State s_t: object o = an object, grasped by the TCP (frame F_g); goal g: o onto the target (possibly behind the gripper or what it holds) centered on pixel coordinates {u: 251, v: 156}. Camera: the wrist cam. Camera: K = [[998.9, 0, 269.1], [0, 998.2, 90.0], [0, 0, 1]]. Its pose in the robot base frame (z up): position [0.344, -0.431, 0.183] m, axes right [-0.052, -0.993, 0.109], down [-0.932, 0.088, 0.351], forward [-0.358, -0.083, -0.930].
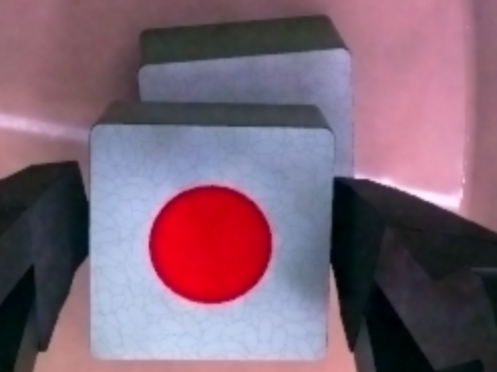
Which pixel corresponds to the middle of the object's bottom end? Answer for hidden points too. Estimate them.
(212, 207)
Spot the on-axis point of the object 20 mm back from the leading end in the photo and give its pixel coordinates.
(210, 243)
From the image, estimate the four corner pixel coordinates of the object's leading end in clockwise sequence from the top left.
(105, 99), (322, 103), (314, 311), (104, 309)
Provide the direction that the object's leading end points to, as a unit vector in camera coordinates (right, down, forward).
[-0.05, -0.15, 0.99]
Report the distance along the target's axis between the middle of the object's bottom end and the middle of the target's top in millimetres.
5.1 mm
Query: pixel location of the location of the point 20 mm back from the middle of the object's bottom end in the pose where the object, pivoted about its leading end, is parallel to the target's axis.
(219, 267)
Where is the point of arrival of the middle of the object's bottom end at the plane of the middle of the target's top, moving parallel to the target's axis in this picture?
(210, 194)
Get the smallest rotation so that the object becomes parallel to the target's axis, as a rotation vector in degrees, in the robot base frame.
[3, -12, 0]
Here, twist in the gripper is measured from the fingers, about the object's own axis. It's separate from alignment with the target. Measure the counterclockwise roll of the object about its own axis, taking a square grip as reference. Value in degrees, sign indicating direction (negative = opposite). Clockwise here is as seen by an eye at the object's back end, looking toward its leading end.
0
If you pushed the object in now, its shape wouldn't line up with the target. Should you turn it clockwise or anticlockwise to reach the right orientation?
Turn it anticlockwise.
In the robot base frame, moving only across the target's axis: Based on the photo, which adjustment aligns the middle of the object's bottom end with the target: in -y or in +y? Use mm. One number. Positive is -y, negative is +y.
7.7
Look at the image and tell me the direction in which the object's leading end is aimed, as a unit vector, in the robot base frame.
[-0.21, -0.05, -0.98]
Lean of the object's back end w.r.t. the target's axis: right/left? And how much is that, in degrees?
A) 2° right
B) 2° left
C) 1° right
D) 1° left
B
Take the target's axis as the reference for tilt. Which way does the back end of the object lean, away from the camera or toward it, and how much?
Toward the camera, 12 degrees.
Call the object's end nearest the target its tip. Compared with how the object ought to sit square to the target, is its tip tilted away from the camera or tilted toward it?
Away from the camera
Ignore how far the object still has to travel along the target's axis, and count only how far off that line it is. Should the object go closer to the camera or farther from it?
Closer
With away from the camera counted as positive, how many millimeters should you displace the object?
-5.9 mm
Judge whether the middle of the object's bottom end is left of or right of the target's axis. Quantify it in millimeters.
left, 8.2 mm
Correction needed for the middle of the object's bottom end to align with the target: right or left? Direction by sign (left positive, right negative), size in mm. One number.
-8.2
